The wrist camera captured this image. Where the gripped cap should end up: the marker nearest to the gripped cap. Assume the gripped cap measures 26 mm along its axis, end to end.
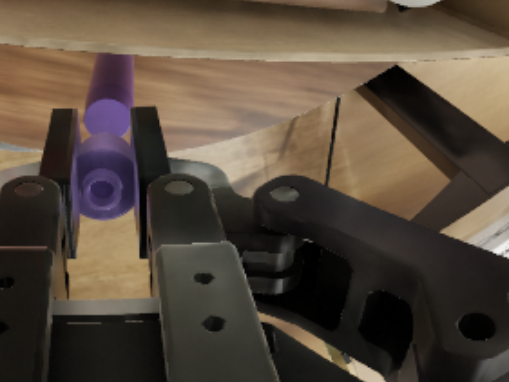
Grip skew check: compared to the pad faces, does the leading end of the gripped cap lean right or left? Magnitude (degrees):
0°
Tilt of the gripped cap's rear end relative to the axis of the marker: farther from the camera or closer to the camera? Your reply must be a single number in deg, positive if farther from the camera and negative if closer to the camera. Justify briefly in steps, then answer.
If it were straight, the gripped cap would be seen about 28° from end-on
It's seen about 17° from end-on
Its rear end leans 28 - 17 = 11° closer to the camera, so its leading end points farther from the camera
Answer: -11
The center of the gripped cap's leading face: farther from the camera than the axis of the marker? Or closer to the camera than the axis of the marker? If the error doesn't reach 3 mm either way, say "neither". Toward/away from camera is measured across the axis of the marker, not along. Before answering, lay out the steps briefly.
Leading end at [105, 159], marker at [107, 120]
Gap along the axis ≈ 31.8 mm
Pushed straight on, it lands at [107, 113]
Its miss has a component of 6.6 px closer to the camera
Scale that way ≈ 2.78 px/mm
Offset = 6.6 / 2.78 = 2.4 mm
Answer: neither
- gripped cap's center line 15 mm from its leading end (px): [104, 177]
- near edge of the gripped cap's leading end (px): [106, 131]
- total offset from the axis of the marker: 2.4 mm
